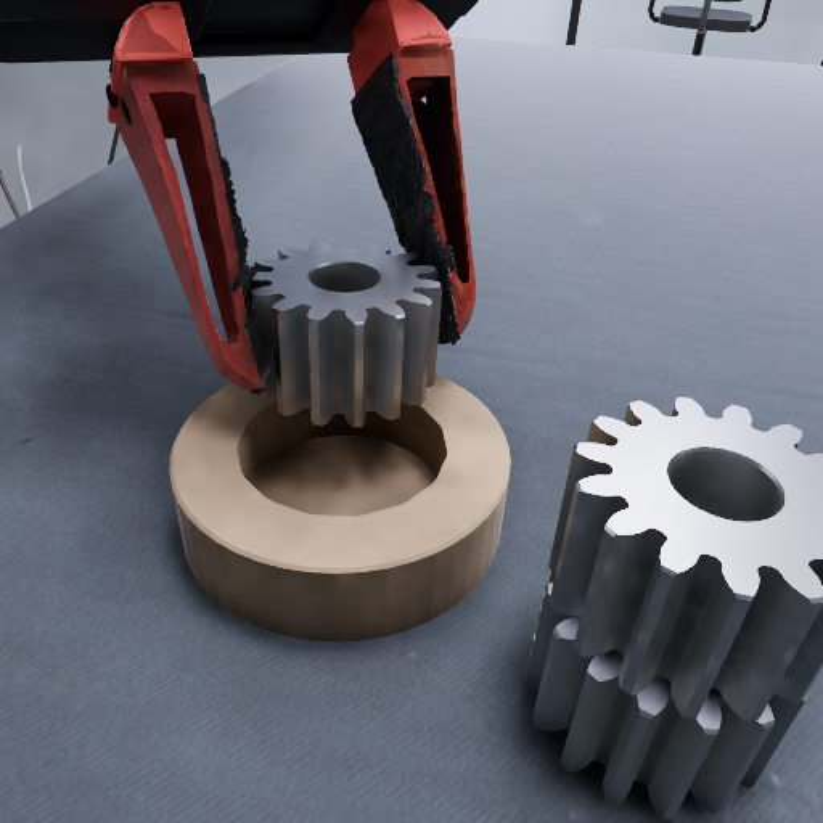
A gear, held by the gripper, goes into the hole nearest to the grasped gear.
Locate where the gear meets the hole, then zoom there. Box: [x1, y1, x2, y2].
[170, 190, 560, 580]
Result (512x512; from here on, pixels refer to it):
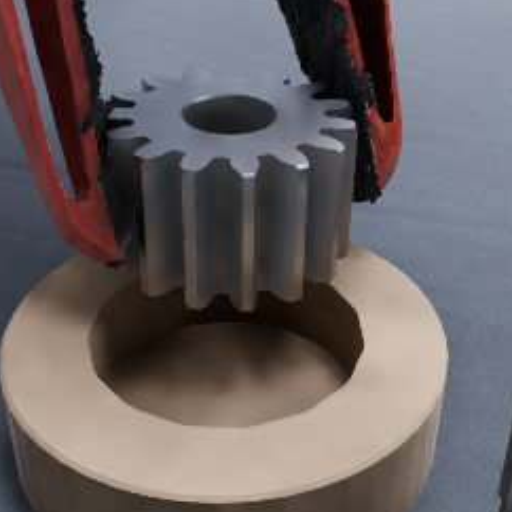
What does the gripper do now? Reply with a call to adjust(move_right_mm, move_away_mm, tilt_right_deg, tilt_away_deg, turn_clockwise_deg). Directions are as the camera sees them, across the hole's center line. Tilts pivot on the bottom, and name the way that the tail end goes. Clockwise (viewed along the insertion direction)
adjust(-0.6, -20.8, -1, -1, 0)
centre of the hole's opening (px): [227, 332]
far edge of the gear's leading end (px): [228, 186]
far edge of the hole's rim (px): [226, 256]
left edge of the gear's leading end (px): [108, 243]
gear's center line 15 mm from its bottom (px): [229, 168]
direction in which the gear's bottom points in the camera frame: [-0.05, 0.82, 0.57]
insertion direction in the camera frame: [-0.04, 0.81, 0.59]
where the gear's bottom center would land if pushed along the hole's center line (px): [229, 261]
